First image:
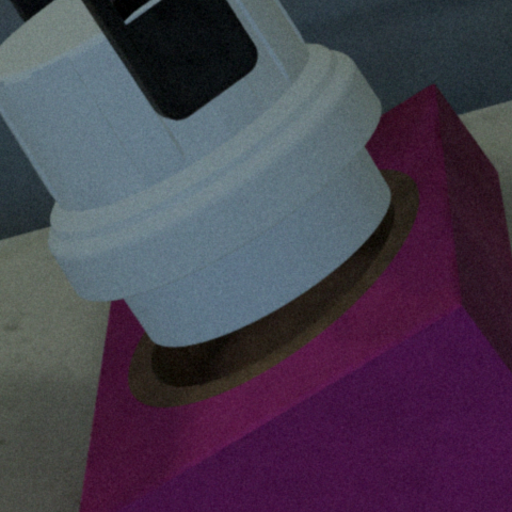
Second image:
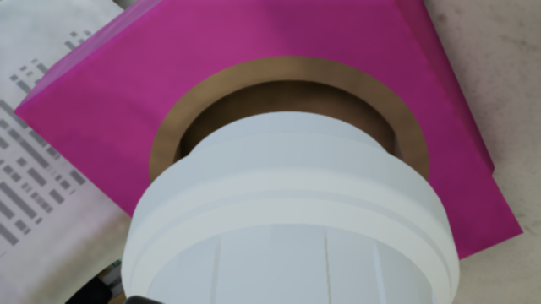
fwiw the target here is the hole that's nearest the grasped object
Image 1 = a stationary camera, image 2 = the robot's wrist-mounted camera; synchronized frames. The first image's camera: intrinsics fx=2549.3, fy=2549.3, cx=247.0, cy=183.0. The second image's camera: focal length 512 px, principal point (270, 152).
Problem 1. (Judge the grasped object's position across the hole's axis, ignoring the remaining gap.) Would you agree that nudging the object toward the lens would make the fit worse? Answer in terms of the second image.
No
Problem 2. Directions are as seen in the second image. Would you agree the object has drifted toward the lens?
No
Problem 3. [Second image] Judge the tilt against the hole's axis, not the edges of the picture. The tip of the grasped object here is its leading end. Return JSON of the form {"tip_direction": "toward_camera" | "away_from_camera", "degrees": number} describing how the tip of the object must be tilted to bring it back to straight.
{"tip_direction": "away_from_camera", "degrees": 5}
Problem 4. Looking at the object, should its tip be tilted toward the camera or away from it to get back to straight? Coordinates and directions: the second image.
away
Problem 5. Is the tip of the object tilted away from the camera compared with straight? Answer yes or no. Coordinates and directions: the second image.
no
